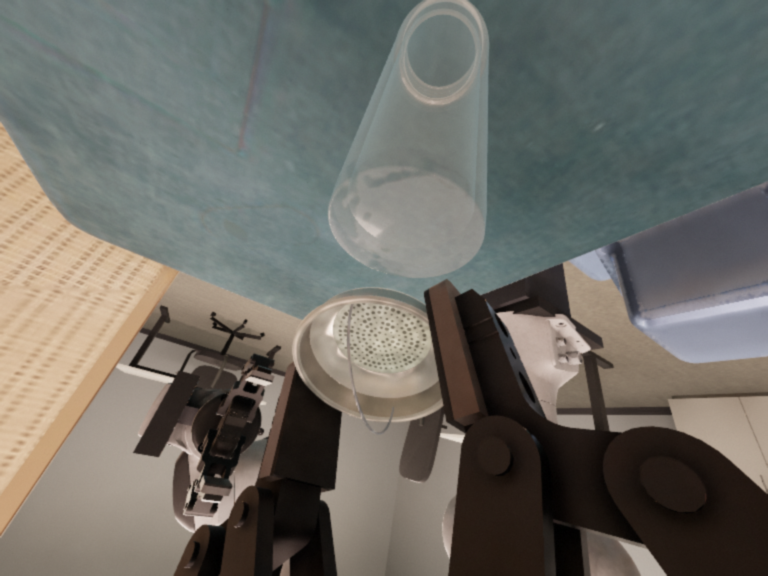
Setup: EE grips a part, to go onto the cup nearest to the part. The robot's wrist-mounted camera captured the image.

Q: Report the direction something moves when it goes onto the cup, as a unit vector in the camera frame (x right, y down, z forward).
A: [0.19, -0.84, 0.50]
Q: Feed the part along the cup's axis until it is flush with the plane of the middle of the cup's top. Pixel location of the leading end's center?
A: (402, 235)
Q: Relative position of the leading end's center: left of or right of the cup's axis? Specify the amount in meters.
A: Left, 0.0001 m
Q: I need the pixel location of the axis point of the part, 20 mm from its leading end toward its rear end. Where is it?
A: (370, 382)
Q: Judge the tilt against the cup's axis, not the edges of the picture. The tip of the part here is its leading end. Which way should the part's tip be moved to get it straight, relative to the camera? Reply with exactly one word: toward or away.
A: toward
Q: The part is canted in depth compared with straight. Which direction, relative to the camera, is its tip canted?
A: Away from the camera
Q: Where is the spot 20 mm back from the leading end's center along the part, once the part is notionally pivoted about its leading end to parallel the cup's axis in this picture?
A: (368, 396)
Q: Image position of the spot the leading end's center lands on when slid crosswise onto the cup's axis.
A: (381, 336)
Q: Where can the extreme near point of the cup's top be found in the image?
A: (416, 167)
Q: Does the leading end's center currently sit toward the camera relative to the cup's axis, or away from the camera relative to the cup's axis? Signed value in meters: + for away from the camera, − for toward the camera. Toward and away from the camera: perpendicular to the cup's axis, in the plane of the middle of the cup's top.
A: +0.0005
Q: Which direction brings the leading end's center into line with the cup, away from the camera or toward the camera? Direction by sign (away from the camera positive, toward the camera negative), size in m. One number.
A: -0.0005
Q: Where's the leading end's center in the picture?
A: (381, 336)
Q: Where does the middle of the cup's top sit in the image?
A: (402, 234)
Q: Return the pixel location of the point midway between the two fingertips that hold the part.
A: (377, 348)
